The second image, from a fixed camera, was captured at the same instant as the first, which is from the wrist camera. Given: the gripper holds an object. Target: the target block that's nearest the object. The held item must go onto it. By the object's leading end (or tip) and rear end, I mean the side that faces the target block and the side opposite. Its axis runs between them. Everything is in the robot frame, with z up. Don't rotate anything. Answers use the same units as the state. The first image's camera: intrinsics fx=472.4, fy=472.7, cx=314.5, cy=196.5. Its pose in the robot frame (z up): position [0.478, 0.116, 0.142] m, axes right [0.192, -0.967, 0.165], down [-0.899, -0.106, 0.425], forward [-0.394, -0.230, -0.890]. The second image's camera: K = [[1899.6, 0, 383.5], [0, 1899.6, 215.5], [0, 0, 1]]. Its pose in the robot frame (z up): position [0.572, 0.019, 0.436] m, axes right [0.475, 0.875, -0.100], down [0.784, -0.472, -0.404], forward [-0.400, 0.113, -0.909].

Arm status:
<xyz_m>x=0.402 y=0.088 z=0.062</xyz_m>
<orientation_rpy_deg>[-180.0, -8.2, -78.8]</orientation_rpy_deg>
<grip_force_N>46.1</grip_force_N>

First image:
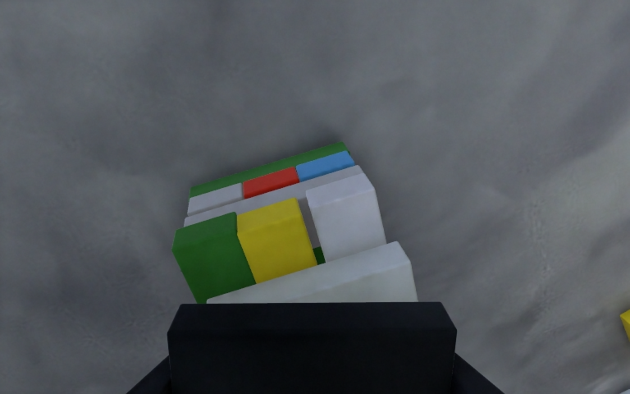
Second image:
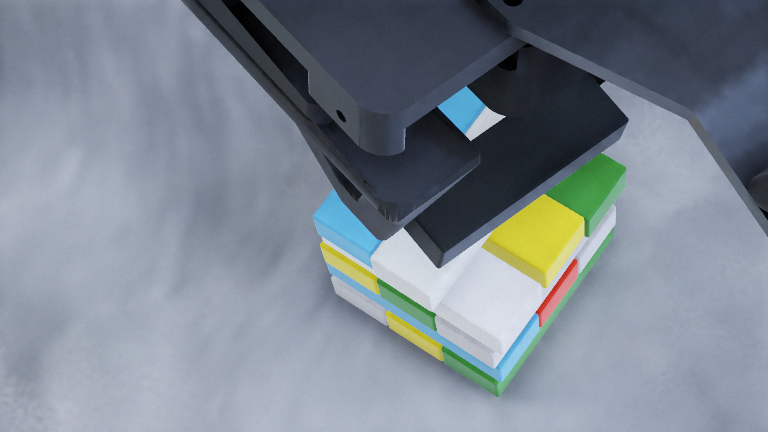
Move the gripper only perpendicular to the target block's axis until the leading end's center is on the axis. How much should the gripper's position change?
x=0.003 y=0.005 z=0.000

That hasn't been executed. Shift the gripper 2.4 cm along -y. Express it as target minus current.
x=0.000 y=-0.024 z=0.000

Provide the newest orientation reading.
[-180.0, -8.2, -78.8]
